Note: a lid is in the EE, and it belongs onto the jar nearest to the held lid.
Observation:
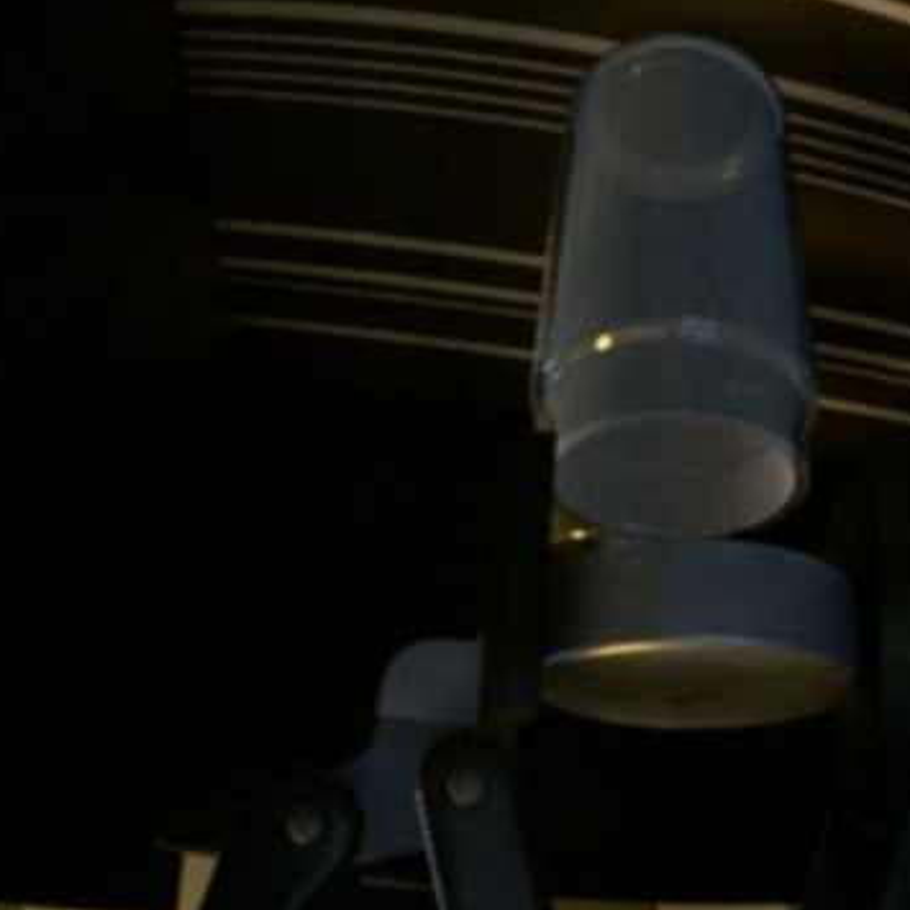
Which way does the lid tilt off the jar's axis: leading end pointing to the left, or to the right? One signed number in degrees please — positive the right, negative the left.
-0.3

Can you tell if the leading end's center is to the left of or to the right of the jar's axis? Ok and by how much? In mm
right, 3.2 mm

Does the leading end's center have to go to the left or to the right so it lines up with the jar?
left

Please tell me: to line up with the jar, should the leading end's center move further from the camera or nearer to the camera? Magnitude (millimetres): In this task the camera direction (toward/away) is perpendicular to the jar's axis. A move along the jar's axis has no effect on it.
nearer, 3.3 mm

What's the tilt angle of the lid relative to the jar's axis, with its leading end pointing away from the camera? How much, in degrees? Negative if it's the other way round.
-1.3

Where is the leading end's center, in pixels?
(694, 603)

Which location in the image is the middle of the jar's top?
(674, 419)

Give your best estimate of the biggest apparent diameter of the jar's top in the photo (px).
282 px

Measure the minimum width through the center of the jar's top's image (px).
154 px

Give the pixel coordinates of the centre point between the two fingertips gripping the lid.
(704, 459)

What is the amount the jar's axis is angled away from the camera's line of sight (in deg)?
56.9 degrees

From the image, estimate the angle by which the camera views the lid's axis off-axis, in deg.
70.1 degrees

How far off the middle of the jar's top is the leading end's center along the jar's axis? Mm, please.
28.0 mm

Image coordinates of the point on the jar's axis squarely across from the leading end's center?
(670, 594)

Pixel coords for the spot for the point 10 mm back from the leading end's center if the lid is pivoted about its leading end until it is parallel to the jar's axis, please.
(693, 673)

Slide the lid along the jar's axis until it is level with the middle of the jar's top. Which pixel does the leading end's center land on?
(695, 431)

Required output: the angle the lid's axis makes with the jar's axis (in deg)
1.3 degrees
